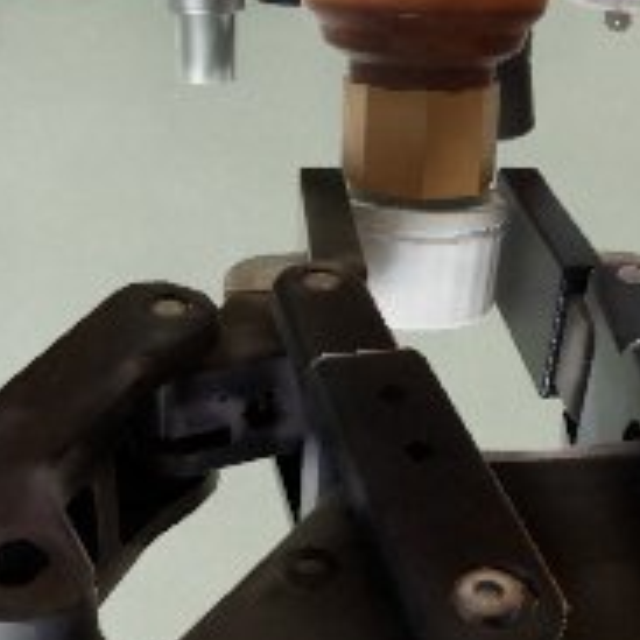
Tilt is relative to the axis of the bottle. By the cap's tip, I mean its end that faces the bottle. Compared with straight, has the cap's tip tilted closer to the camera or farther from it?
Farther from the camera.
